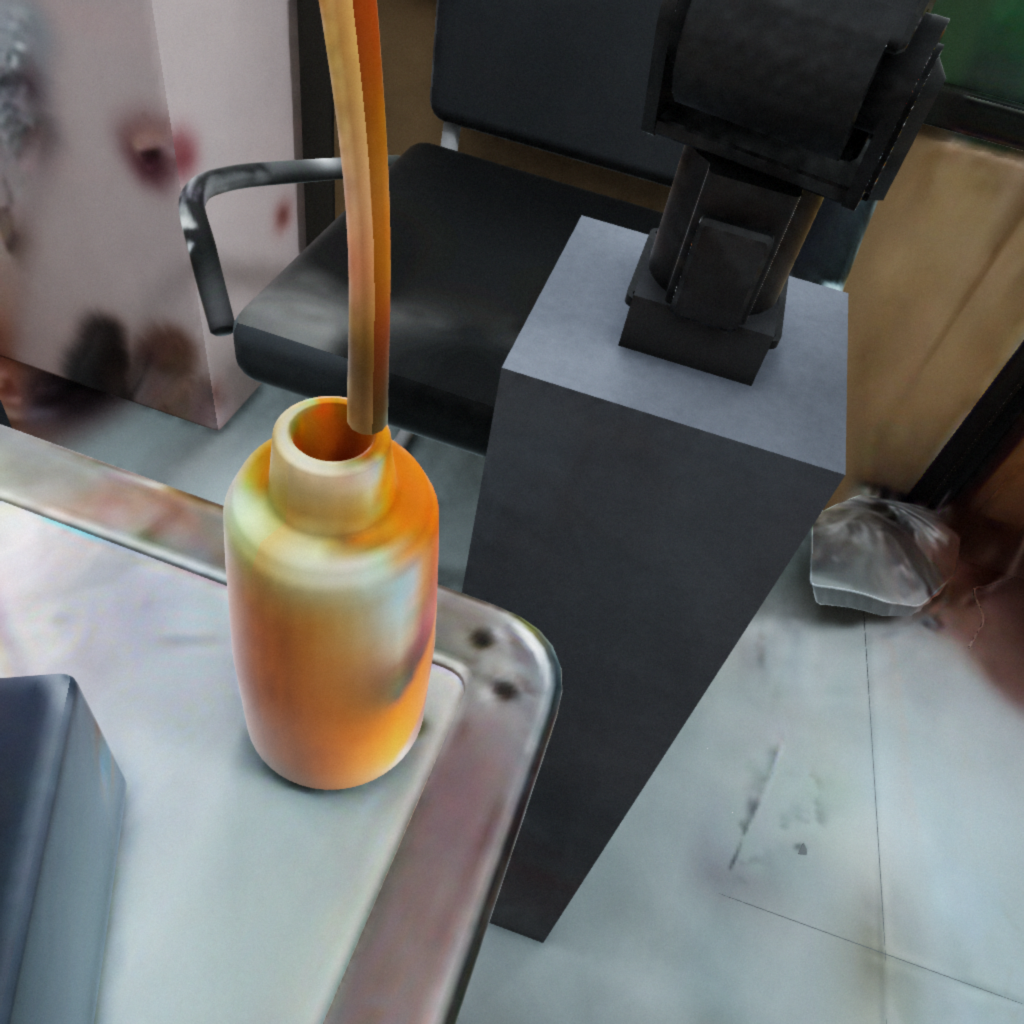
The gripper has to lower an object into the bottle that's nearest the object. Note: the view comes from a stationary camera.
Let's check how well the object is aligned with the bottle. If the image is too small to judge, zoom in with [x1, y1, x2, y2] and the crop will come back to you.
[220, 290, 470, 540]
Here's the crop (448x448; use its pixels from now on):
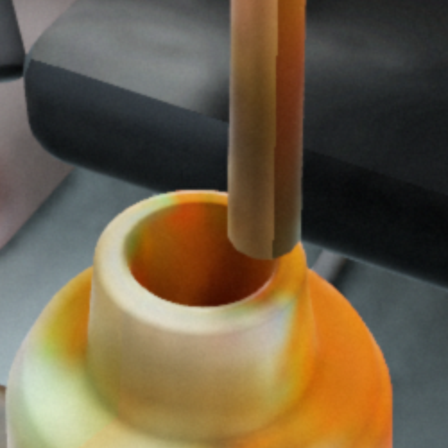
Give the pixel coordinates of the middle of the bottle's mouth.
[201, 253]
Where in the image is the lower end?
[265, 237]
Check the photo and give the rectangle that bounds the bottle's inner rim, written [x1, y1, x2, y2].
[125, 203, 276, 307]
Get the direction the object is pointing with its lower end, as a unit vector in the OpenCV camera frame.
[-0.09, 0.59, 0.81]
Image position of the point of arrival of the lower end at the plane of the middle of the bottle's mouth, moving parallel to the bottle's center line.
[264, 275]
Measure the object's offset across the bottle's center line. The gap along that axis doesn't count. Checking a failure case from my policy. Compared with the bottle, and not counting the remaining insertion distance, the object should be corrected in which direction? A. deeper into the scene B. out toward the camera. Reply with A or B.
A
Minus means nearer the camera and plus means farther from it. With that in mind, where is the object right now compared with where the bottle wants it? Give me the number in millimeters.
-2.9 mm
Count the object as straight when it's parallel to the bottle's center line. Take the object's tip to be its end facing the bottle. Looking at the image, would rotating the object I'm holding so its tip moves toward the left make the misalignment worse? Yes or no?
No
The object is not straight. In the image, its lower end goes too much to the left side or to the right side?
right
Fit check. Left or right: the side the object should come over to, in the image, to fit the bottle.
Left
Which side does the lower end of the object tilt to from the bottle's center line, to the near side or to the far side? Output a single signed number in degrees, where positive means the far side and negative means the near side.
+6
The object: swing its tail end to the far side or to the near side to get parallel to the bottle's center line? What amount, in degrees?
Far side, 6°
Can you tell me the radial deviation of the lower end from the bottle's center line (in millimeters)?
6.6 mm
